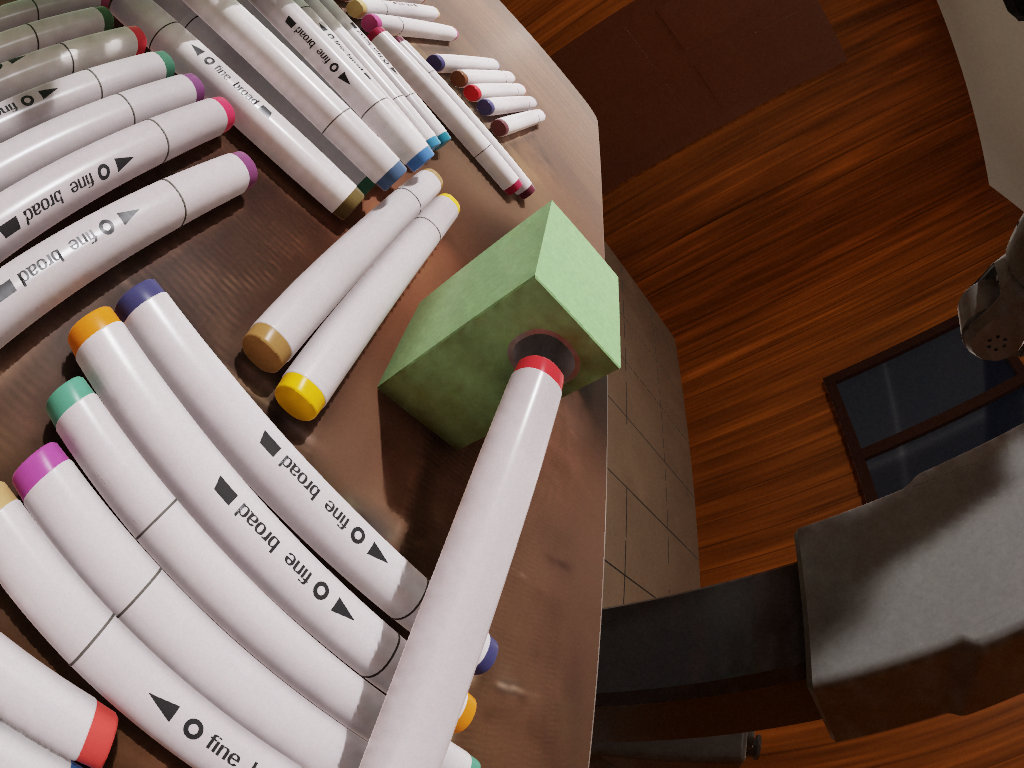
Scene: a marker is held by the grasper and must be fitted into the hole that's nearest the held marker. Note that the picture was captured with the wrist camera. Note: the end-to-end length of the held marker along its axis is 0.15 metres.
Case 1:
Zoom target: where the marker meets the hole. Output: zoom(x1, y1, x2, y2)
zoom(390, 260, 680, 550)
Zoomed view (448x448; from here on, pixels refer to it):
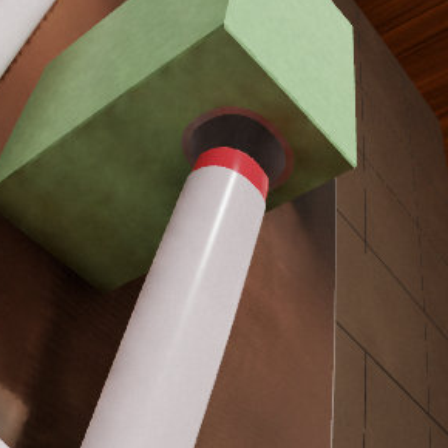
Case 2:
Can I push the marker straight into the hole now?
Not yet. Tilt the marker's tail end 7.5 deg right and 9.5 deg closer to the camera, pivoting on its leading end. Move the marker 1.6 mm farther from the camera. Then guide it straight in.
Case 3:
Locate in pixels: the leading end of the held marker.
(234, 170)
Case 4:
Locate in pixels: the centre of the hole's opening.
(237, 153)
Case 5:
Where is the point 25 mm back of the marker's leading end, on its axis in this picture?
(195, 282)
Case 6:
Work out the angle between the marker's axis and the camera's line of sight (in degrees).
52.3
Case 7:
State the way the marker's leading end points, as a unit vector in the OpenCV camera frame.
[0.29, -0.77, 0.57]
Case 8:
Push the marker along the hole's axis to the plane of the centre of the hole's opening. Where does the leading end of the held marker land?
(237, 147)
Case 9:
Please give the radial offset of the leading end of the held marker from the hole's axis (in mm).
1.6
